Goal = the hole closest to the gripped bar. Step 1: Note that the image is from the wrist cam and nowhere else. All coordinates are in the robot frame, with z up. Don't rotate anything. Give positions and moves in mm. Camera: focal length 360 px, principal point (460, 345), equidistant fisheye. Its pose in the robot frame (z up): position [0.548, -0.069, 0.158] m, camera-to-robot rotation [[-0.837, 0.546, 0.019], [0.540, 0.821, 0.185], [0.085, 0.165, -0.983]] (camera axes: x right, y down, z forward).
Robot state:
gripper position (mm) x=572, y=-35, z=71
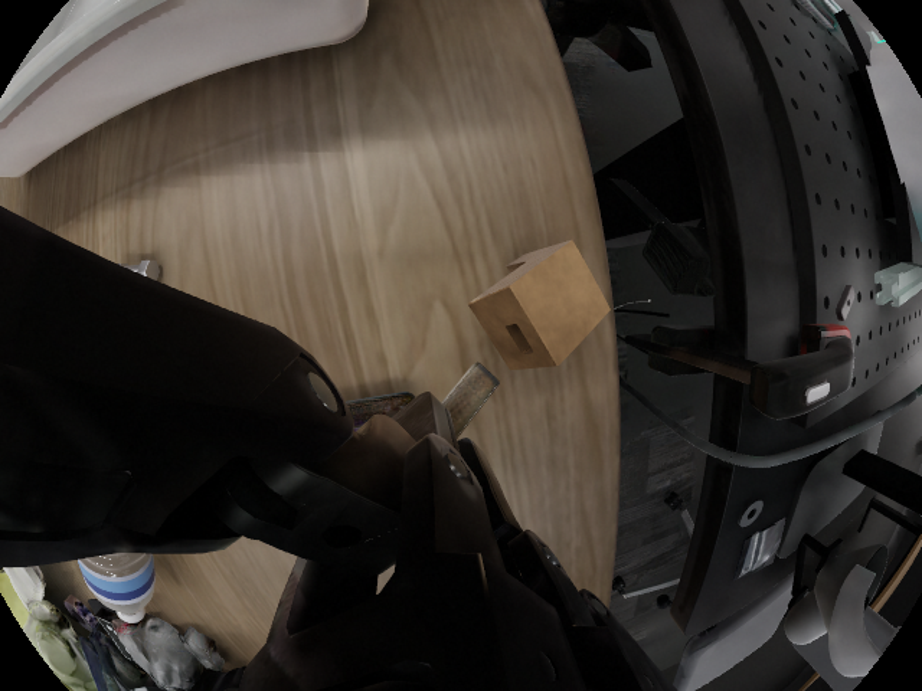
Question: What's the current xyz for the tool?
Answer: x=572, y=-35, z=71
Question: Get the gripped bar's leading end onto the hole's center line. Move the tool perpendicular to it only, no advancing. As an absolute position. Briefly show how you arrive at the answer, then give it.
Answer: Now at x=572, y=-35, z=71
Move by x=-4, y=-4, z=8
x: 572 - 4 = 568
y: -35 - 4 = -39
z: 71 + 8 = 79
=> x=568, y=-39, z=79
